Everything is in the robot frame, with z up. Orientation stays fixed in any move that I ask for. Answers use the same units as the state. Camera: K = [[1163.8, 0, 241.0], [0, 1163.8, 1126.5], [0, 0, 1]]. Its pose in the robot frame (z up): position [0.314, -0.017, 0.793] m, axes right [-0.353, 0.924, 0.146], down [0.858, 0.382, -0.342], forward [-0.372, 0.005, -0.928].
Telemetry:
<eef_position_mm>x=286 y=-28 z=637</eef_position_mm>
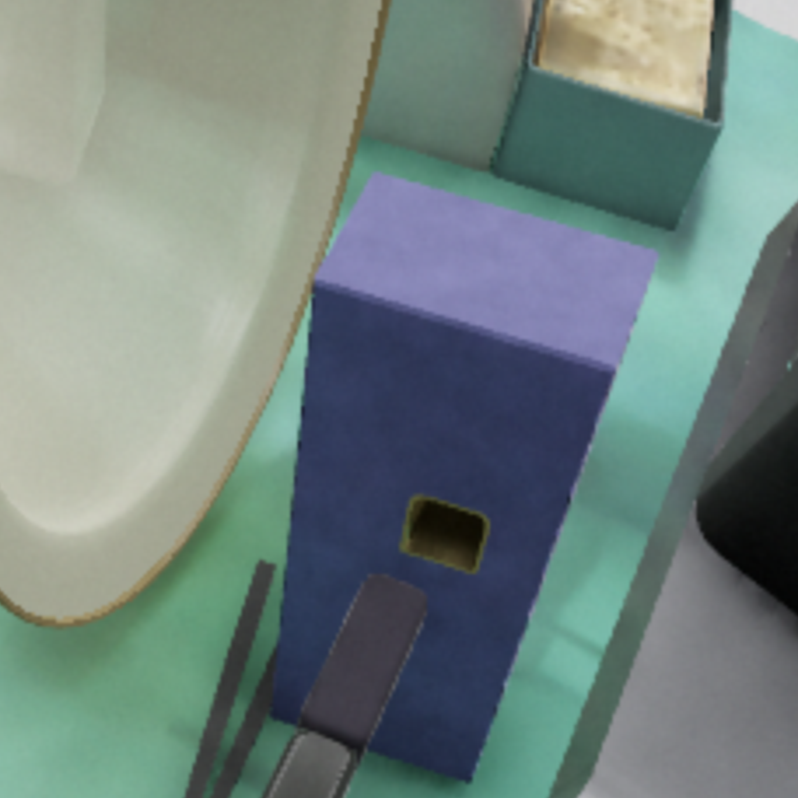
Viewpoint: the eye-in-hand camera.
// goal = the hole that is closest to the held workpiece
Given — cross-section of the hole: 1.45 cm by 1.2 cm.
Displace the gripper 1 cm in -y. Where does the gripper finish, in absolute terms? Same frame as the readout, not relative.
x=286 y=-38 z=637
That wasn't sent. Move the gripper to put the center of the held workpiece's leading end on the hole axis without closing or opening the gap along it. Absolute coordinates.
x=286 y=-25 z=633
